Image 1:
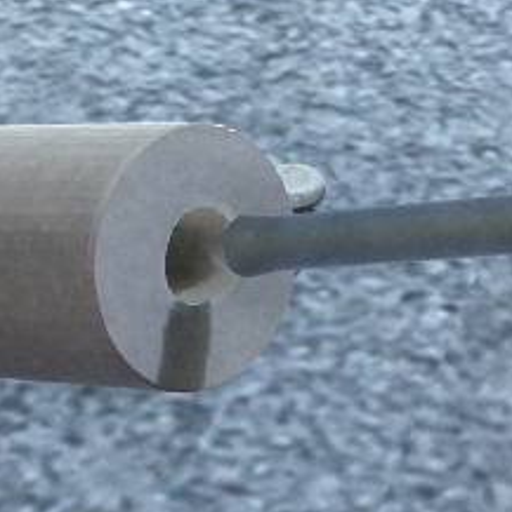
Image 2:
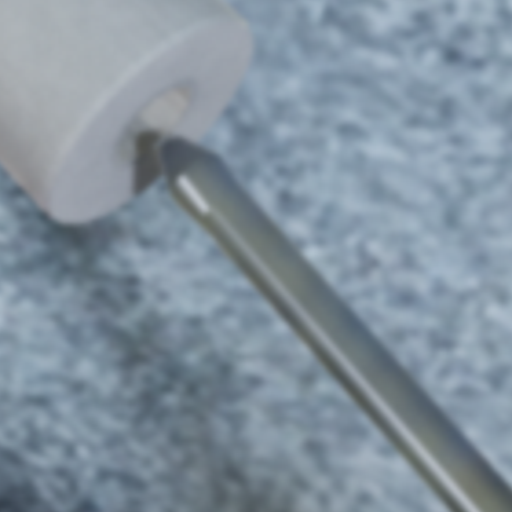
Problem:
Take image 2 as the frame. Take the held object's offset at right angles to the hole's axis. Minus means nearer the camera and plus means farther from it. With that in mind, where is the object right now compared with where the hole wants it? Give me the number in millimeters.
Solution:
-1 mm
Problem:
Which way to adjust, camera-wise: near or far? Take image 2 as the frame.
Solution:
Far.
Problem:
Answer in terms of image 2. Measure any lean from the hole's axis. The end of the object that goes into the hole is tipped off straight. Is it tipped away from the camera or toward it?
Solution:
away
